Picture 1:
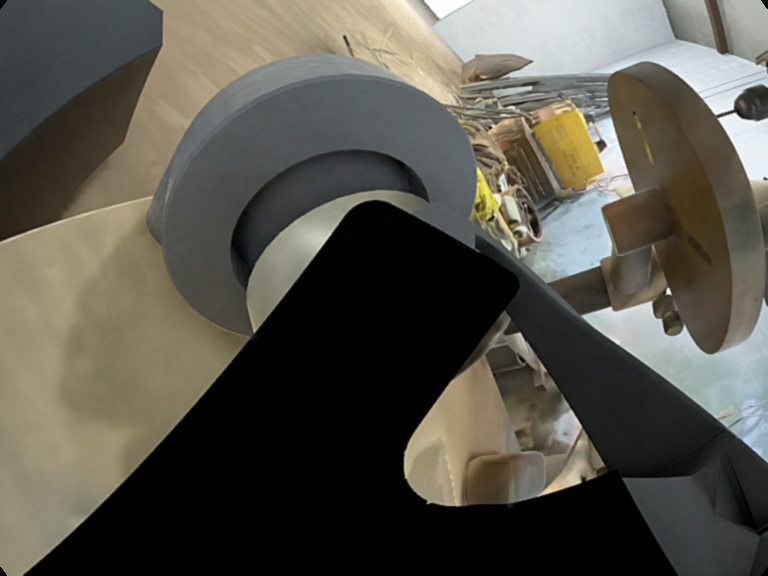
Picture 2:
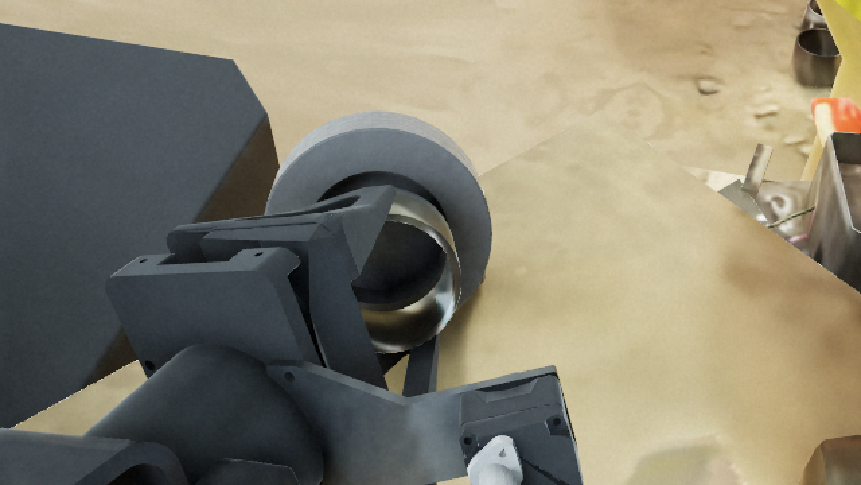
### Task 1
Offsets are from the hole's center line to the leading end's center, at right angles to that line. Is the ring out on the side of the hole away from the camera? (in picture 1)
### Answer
Yes
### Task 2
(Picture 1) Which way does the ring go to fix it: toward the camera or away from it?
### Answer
Toward the camera, 2.5 mm.
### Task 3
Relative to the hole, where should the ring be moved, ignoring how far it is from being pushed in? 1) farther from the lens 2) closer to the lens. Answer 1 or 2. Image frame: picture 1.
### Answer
2
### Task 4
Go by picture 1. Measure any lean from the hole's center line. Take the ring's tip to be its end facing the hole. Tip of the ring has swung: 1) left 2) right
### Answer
1
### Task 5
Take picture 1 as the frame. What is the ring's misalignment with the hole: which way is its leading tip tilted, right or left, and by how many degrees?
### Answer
Left, 2 degrees
